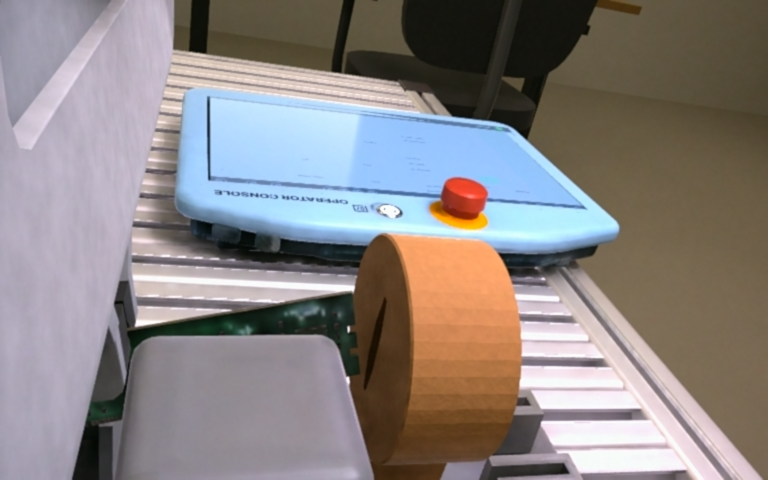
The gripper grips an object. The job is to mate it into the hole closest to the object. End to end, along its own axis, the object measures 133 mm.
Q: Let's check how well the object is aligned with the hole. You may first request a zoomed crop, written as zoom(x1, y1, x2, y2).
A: zoom(90, 60, 510, 480)
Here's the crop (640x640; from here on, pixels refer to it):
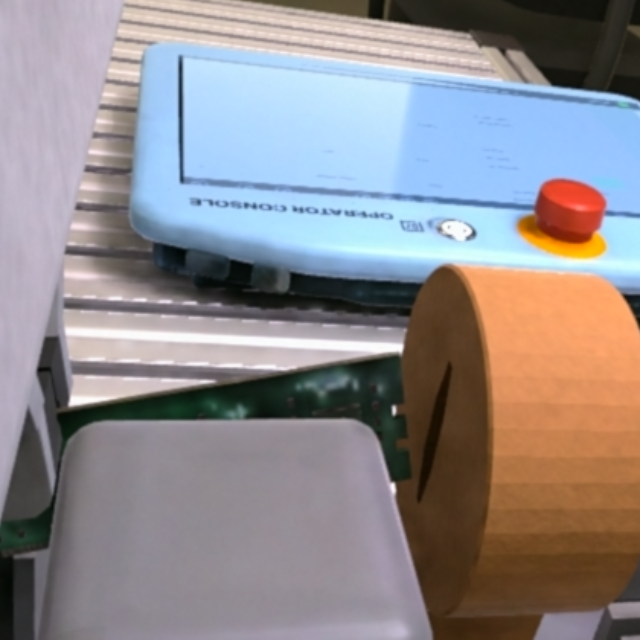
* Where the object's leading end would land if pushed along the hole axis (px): (438, 417)
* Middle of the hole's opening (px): (433, 434)
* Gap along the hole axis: 6.1 mm
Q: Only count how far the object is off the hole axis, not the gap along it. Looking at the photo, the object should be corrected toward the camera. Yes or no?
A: No
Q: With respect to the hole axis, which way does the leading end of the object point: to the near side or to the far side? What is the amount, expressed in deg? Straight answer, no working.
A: 9 deg to the near side
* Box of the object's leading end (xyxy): [398, 350, 412, 478]
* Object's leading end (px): (405, 417)
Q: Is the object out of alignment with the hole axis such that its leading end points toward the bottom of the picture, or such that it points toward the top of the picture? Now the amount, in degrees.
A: 12 deg up
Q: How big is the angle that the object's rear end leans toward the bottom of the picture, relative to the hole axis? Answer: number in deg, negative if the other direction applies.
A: 12
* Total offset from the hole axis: 4.3 mm
